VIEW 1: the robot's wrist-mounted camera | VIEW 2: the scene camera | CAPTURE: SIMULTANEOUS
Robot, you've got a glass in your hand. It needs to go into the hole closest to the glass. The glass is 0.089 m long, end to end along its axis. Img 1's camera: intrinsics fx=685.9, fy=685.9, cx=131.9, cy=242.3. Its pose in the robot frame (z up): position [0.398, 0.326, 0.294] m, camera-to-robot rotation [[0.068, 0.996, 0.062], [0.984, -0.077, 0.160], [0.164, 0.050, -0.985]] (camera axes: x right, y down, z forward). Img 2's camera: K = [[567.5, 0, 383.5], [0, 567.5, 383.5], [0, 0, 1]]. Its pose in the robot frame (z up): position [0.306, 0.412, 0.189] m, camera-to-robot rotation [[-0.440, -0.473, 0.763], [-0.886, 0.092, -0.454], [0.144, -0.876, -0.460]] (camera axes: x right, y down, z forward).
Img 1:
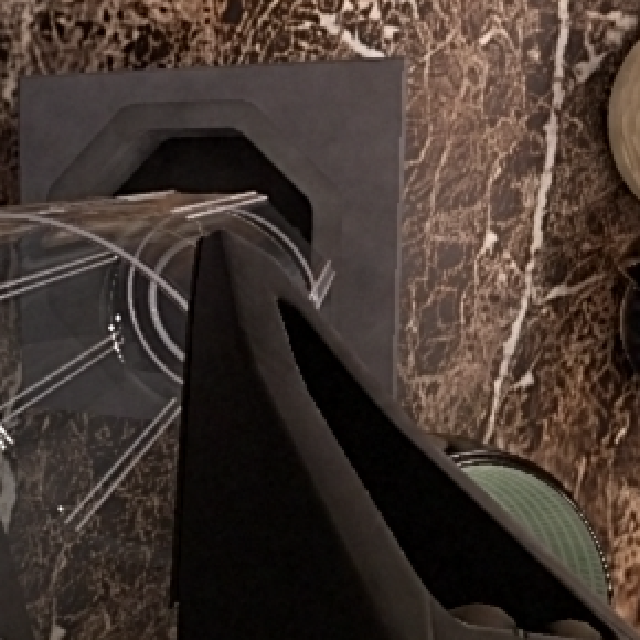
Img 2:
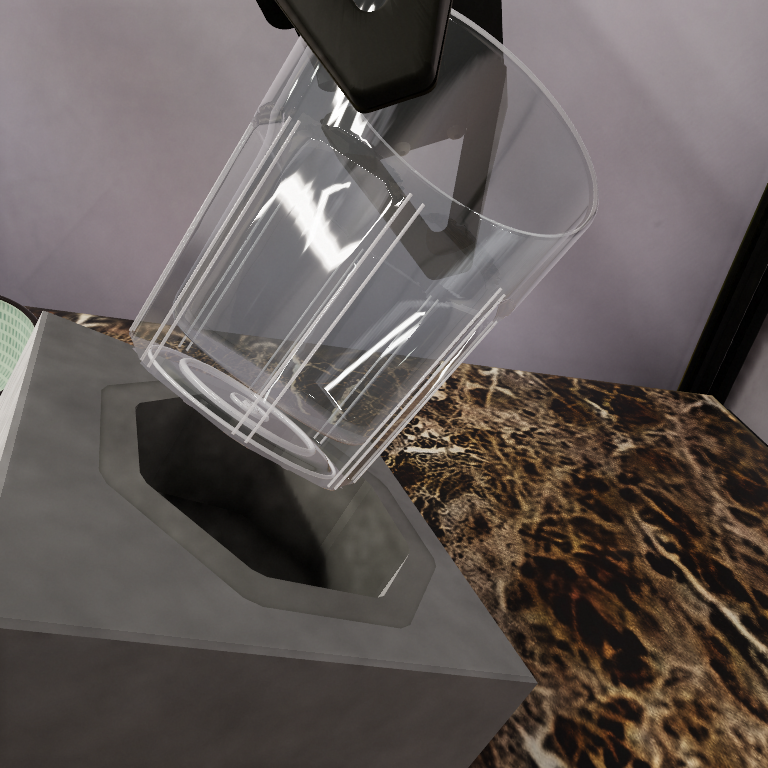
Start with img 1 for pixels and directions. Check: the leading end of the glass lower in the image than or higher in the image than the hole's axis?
Lower
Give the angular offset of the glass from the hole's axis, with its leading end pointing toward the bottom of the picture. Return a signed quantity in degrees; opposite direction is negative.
-8.0
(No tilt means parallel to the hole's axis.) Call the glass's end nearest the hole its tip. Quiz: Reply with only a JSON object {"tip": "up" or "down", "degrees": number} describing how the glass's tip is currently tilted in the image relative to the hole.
{"tip": "up", "degrees": 8.0}
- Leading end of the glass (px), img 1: [218, 304]
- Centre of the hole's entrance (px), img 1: [184, 253]
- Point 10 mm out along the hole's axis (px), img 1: [175, 256]
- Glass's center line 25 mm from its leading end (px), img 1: [182, 333]
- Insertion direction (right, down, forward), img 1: [0.31, -0.08, 0.95]
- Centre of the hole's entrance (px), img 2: [281, 481]
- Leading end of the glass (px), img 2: [245, 412]
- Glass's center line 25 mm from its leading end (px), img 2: [304, 333]
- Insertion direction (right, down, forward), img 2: [-0.54, 0.82, 0.20]
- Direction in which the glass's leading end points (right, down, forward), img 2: [-0.59, 0.81, -0.01]
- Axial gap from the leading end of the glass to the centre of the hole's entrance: 0.8 cm
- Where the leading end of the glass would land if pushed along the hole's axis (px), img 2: [229, 439]
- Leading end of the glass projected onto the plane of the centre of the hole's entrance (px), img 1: [223, 299]
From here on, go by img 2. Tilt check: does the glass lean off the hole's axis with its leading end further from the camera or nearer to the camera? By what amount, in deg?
11.4 degrees nearer
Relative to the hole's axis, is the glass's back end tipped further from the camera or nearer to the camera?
Further
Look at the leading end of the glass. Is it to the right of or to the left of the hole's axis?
Left
